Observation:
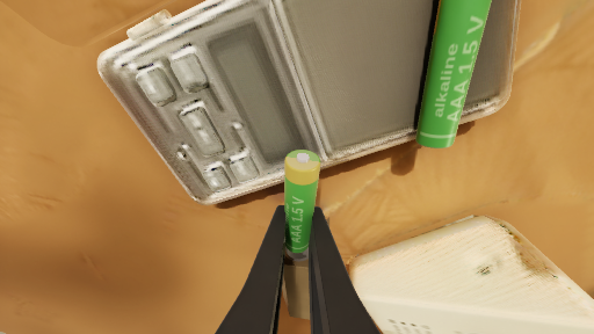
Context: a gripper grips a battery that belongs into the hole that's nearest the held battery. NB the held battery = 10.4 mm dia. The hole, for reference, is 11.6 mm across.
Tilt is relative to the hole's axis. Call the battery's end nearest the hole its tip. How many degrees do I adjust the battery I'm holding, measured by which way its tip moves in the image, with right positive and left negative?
5°
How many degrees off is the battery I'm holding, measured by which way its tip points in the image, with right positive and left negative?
-5°
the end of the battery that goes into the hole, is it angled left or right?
left
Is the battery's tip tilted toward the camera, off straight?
No.
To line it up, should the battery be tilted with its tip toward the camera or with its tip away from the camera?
Tilt it 11° with its tip toward the camera.
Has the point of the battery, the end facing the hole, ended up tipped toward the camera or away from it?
Away from it
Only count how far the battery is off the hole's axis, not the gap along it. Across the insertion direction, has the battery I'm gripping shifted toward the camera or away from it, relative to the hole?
It has shifted toward the camera.
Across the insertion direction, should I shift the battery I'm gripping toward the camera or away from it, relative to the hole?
I should shift it away from the camera.
